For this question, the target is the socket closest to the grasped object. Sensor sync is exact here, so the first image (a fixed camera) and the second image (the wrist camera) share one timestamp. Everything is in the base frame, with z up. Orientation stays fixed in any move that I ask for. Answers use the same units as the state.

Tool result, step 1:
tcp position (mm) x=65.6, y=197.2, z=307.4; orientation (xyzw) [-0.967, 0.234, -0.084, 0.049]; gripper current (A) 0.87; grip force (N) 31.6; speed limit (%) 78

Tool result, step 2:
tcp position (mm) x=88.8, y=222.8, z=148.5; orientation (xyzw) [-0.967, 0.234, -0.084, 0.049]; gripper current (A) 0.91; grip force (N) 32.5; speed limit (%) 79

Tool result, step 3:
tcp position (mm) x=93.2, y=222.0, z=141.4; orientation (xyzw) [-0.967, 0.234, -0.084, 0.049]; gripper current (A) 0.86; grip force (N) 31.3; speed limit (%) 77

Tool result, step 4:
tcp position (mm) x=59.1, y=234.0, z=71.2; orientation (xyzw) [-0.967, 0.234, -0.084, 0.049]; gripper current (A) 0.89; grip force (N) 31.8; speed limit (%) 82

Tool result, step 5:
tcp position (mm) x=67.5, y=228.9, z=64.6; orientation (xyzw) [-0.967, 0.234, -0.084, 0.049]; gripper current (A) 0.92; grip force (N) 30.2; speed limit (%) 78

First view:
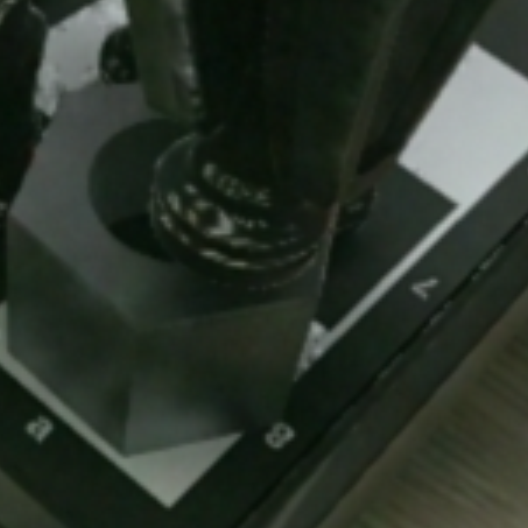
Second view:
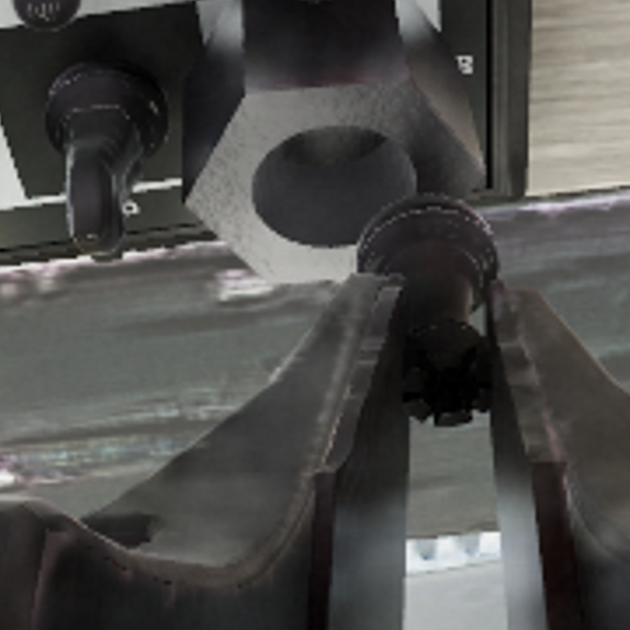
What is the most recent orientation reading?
[-0.967, 0.234, -0.084, 0.049]
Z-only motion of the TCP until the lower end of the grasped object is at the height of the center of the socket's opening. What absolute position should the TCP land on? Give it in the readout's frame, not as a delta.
x=67.5, y=228.9, z=57.7
